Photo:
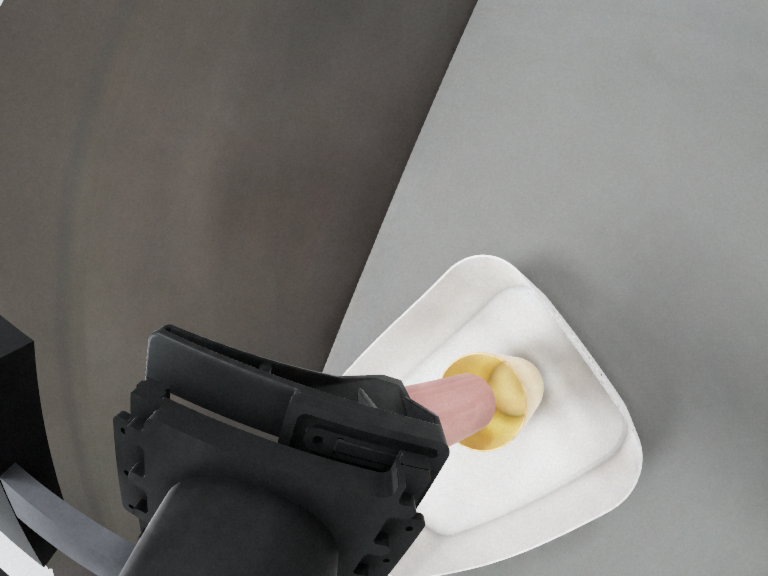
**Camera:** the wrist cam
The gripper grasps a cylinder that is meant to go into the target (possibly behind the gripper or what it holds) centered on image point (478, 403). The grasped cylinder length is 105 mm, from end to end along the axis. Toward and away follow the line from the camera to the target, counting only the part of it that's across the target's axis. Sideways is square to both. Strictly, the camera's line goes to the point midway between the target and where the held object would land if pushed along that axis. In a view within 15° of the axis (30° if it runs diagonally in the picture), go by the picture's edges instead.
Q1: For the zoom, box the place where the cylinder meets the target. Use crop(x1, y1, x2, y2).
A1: crop(360, 300, 560, 500)
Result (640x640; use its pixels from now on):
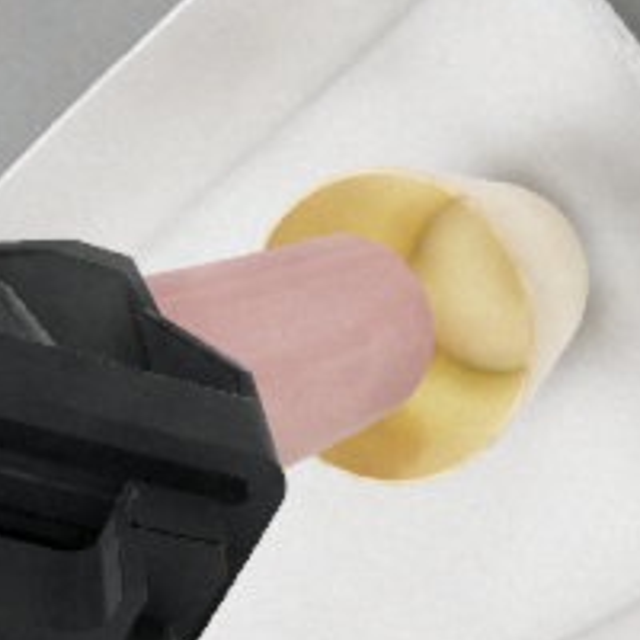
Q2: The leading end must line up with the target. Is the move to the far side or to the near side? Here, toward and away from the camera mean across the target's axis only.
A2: Near side
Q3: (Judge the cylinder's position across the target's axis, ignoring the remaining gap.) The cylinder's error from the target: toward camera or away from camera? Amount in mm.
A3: Away from camera, 4 mm.
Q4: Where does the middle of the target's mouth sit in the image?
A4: (379,330)
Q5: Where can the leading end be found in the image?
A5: (346,329)
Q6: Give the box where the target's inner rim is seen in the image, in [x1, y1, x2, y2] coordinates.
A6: [248, 175, 526, 480]
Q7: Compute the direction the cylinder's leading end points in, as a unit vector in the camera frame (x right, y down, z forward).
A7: [0.66, 0.09, 0.75]
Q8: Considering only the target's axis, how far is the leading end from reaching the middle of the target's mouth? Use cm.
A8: 0.7 cm
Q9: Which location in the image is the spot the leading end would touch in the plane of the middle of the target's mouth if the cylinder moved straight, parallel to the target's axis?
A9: (361,323)
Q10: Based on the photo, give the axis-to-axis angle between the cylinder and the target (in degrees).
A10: 1°
